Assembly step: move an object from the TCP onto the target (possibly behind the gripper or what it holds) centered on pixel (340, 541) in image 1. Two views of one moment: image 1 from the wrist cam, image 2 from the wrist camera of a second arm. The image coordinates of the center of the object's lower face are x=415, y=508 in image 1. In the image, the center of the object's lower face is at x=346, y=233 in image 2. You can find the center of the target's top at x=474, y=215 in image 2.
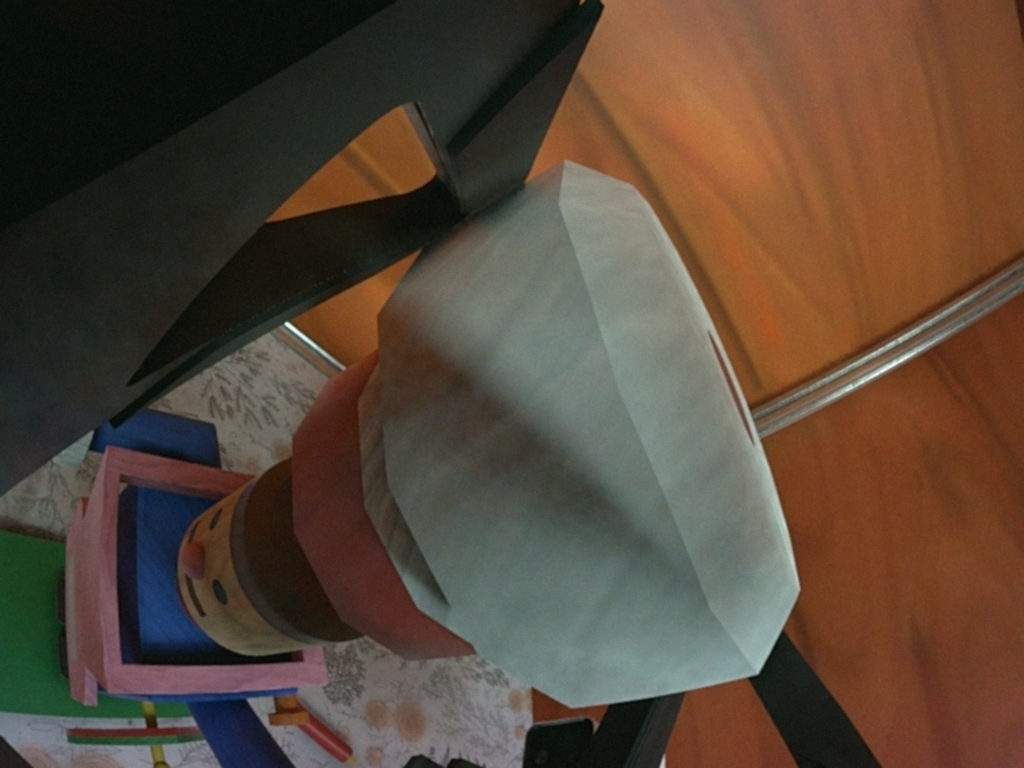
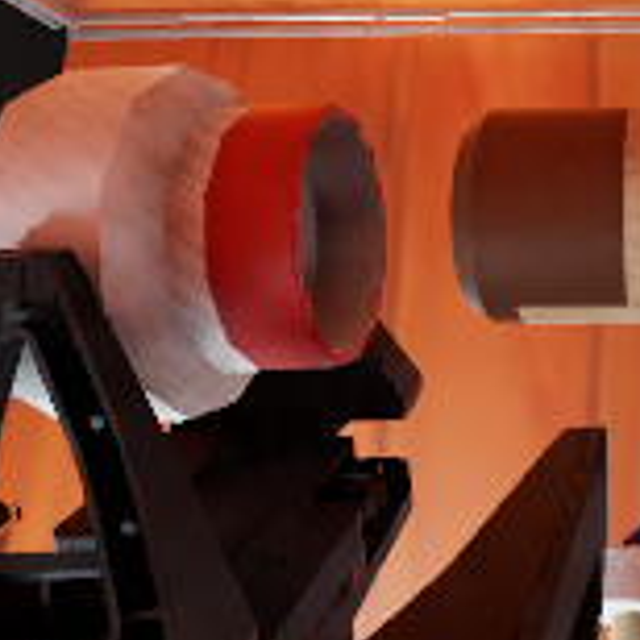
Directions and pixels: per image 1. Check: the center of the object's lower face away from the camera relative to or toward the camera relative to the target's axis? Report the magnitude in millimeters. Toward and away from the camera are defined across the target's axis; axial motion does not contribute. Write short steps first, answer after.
Image 1: leading end at x=415, y=508, target at x=340, y=541
Image 2: leading end at x=346, y=233, target at x=474, y=215
Let g be the gap along the axis, d the offset away from image 1's camera, and s the offset downward in image 1
s ≈ -0.1 mm
In image 1 it looks 15.5 mm out along the axis: 0.66 g + 0.75 d = 15.5
In image 2 it looks 27.6 mm out along the axis: 0.97 g + 0.14 d + 0.2 s = 27.6
Solving: g = 29.2 mm, d = -5.0 mm
Answer: Toward, 5.0 mm
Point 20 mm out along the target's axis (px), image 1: x=398, y=516
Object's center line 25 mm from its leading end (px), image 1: x=527, y=469
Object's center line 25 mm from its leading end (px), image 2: x=232, y=239
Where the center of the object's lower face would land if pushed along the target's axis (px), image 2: x=477, y=232
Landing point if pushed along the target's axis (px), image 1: x=325, y=546
